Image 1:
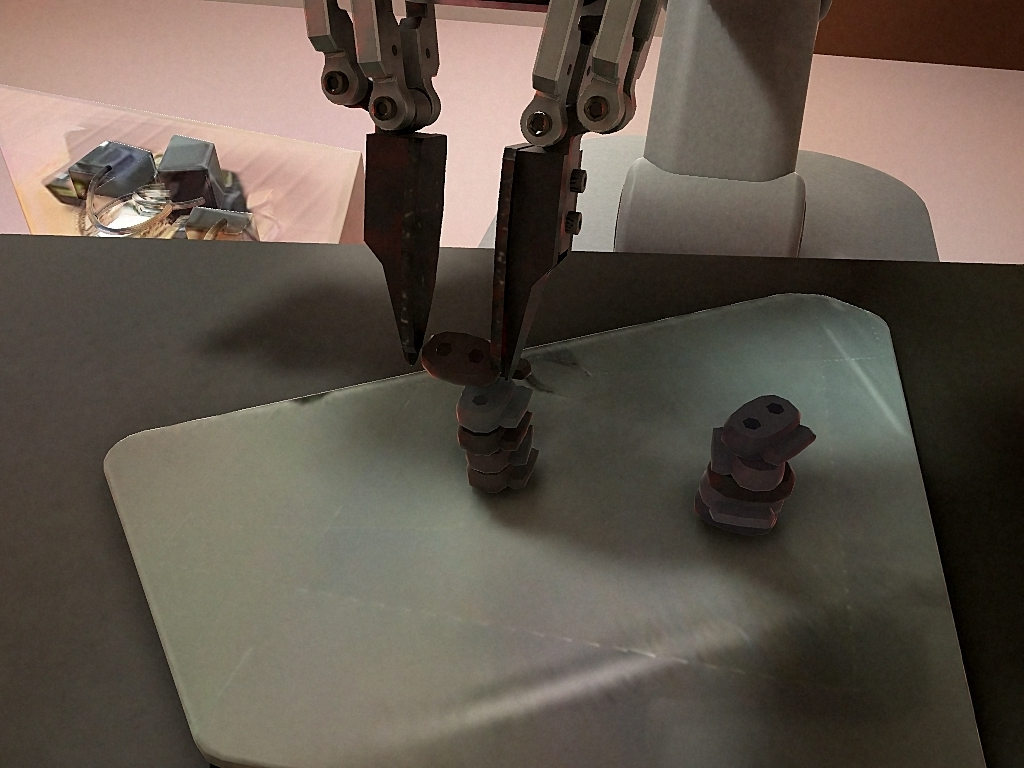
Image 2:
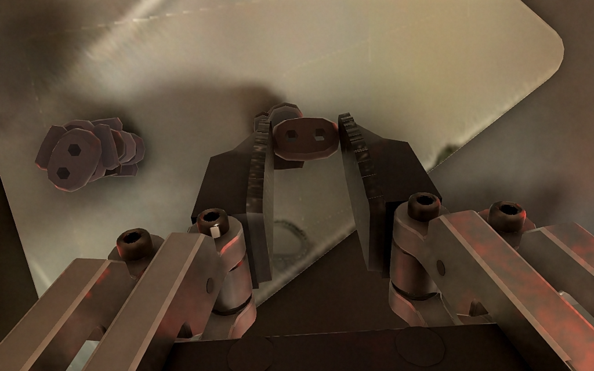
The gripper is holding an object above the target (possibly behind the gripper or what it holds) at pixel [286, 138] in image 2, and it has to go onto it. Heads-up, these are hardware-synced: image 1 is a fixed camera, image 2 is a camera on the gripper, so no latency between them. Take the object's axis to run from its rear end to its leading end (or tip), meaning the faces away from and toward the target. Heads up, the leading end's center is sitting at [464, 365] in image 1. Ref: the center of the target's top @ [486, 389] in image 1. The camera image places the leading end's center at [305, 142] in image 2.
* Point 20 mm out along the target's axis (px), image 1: [483, 330]
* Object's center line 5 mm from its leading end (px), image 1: [461, 356]
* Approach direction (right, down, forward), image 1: [0.01, 0.77, 0.64]
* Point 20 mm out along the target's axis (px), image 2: [285, 143]
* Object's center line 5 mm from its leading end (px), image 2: [305, 137]
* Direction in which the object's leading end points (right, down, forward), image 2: [0.04, 0.23, 0.97]
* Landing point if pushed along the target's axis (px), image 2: [305, 141]
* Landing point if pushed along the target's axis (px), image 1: [465, 382]

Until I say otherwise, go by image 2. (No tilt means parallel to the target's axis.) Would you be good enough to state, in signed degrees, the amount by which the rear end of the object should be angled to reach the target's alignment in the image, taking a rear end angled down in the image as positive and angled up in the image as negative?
+24°

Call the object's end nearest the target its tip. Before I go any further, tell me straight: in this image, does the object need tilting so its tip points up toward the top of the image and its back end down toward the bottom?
Yes

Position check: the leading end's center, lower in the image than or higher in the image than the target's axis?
Lower

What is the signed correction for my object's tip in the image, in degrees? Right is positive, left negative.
-2°

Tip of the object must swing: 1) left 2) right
1

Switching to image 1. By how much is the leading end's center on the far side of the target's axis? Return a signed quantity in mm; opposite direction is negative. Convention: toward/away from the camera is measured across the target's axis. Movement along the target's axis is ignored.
3.6
